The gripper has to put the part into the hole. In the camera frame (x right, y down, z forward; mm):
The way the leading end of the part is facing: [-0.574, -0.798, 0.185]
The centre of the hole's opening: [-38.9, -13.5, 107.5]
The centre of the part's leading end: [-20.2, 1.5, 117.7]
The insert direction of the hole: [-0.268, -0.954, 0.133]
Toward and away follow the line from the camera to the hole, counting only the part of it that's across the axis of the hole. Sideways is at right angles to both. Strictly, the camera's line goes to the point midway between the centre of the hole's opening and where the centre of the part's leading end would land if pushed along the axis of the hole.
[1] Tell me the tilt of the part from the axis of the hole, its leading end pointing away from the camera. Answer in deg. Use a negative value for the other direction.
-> 8
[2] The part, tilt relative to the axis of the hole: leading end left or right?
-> Left
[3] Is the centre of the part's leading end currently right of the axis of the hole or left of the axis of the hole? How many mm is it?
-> 17 mm right
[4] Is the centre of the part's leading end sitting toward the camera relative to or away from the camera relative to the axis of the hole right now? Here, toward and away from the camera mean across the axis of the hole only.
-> Away
